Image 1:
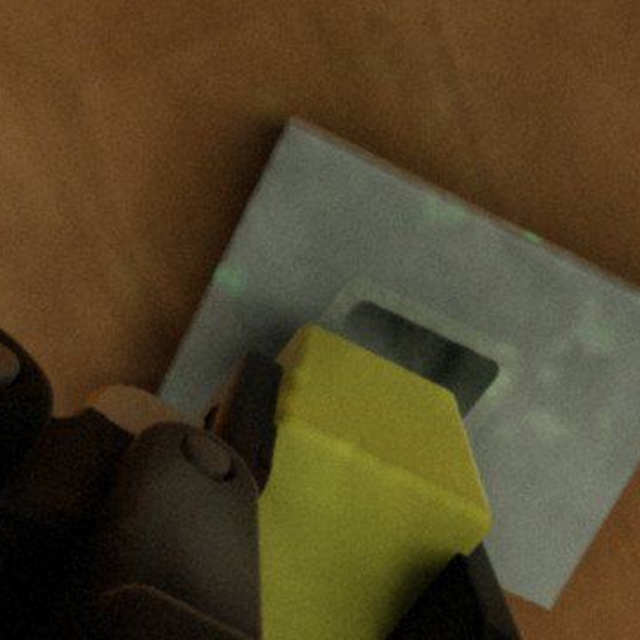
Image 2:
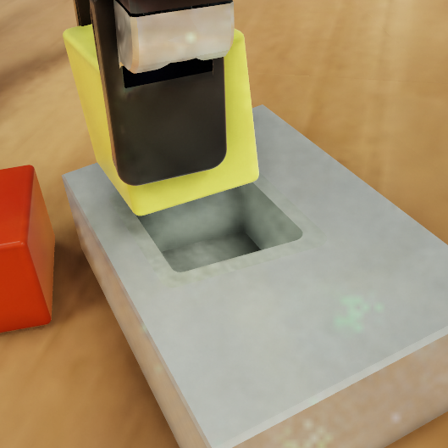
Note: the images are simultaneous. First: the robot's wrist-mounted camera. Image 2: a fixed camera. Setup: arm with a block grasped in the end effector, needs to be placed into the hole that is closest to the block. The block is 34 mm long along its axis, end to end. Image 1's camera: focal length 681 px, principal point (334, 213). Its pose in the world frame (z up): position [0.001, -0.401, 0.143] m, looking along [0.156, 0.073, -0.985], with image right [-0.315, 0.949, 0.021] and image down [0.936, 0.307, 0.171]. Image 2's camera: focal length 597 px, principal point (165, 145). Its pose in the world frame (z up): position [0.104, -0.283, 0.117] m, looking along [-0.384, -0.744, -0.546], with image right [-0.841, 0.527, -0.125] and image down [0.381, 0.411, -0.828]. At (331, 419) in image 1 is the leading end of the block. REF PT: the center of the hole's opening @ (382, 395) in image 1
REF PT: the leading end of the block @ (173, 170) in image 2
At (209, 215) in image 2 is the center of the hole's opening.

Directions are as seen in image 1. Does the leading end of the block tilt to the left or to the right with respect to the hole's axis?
Right
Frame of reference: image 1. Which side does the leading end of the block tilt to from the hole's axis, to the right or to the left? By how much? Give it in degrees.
Right, 3.2°
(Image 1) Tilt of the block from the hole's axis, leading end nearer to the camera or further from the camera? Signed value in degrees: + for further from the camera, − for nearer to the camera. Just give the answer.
0.7
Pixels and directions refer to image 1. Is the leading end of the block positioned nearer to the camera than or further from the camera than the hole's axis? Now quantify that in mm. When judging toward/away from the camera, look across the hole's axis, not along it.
Nearer, 1.2 mm
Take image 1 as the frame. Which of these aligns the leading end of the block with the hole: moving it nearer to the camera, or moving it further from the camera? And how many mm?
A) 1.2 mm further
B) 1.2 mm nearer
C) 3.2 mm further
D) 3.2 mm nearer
A
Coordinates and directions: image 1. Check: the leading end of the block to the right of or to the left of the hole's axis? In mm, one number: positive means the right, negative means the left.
-9.5
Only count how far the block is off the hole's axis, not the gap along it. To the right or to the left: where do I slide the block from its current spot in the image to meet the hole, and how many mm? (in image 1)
To the right, 9.5 mm
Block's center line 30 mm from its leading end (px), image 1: (321, 531)
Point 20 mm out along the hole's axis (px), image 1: (394, 452)
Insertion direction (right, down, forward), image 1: [-0.02, -0.17, 0.99]
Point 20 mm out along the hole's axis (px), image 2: (201, 143)
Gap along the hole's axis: 9.4 mm
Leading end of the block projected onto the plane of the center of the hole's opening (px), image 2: (177, 202)
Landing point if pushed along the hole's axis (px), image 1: (330, 395)
